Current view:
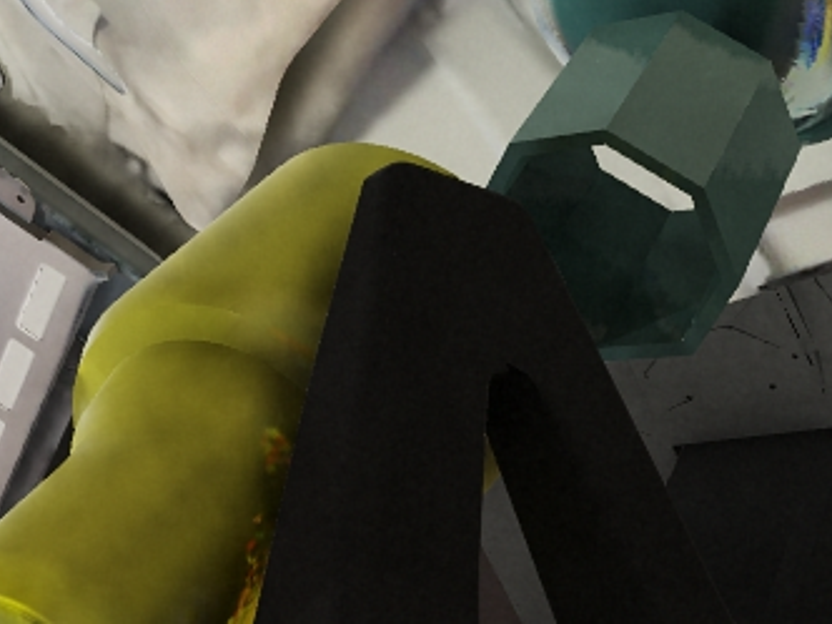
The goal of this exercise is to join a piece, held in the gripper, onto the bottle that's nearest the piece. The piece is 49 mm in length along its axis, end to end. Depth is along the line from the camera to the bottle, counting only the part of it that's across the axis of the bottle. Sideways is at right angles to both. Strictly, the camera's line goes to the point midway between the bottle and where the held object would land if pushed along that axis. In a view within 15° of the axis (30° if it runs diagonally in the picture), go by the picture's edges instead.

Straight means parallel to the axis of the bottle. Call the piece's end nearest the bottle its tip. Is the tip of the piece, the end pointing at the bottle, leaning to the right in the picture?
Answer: Yes
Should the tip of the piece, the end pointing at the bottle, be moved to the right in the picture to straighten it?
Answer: No
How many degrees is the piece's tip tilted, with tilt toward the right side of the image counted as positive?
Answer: 6°
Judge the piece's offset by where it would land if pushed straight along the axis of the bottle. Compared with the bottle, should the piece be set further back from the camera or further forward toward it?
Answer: Further forward
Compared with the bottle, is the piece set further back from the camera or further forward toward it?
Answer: Further back
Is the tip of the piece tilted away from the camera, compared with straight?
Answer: Yes
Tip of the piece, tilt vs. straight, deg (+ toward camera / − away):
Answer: -3°
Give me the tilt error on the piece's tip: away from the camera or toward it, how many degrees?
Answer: Away from the camera, 3°
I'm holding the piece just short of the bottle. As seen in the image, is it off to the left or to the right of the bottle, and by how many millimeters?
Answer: To the left, 11.4 mm
